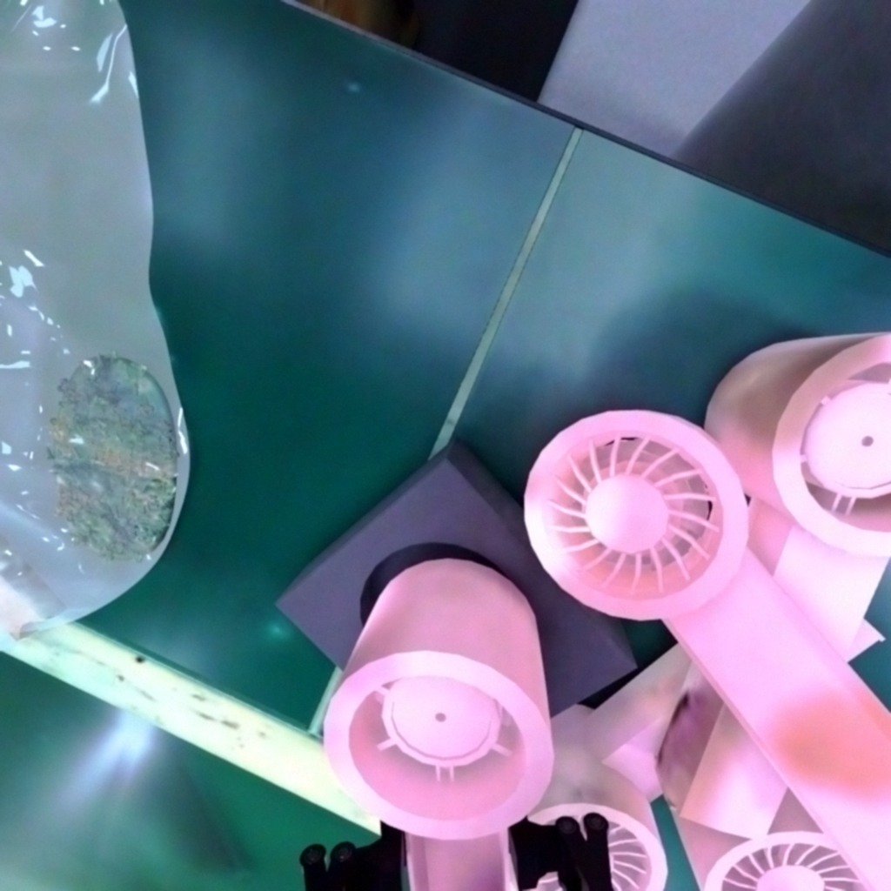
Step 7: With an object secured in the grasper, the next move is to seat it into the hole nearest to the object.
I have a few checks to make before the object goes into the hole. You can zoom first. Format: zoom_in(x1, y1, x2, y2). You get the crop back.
zoom_in(320, 460, 720, 860)
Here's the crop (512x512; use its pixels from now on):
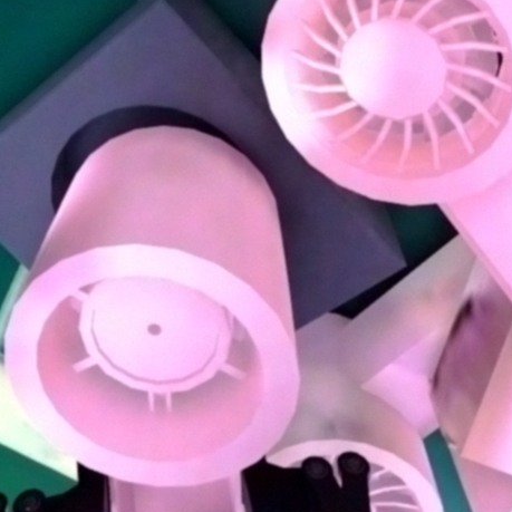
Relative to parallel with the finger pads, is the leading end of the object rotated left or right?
Right
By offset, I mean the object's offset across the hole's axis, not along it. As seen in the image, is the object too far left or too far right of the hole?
Too far right
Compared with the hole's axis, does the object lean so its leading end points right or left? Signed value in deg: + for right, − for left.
-1
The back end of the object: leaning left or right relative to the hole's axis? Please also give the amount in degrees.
Right, 1 degree
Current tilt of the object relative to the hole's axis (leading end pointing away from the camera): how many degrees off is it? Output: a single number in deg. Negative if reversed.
1
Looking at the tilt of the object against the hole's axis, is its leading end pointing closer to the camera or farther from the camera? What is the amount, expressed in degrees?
Farther, 1 degree
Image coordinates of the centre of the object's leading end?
(171, 223)
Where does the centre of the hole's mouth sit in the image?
(154, 202)
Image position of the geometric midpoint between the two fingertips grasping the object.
(169, 434)
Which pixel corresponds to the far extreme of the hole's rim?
(135, 288)
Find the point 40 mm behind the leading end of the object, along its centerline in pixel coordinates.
(152, 340)
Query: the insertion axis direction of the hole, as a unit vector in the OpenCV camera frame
[0.14, -0.25, 0.96]
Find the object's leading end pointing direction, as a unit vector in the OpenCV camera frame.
[0.12, -0.25, 0.96]
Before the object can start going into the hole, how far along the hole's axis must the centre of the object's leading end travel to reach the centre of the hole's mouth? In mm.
8.4 mm
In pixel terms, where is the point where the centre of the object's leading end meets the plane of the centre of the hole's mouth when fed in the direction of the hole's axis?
(174, 204)
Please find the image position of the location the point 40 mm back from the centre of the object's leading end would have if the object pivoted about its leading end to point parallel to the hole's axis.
(147, 341)
